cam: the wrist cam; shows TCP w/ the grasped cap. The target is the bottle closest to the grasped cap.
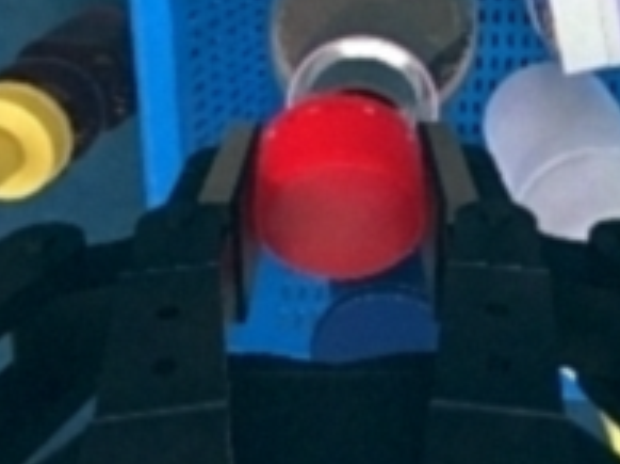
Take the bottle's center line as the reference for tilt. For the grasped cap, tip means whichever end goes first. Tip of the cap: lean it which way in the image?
Right
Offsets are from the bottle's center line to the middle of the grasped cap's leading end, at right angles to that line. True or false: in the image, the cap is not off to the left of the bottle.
False
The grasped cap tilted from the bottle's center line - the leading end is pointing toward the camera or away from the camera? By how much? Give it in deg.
Toward, 14.3°
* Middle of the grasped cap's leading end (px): (339, 160)
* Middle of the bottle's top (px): (357, 140)
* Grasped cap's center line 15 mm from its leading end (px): (340, 216)
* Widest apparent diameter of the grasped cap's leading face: 162 px
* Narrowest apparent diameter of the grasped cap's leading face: 125 px
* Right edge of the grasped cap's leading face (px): (419, 167)
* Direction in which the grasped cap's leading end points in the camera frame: [-0.01, -0.54, 0.84]
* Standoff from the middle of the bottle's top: 9.1 mm
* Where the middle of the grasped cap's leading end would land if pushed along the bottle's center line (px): (343, 140)
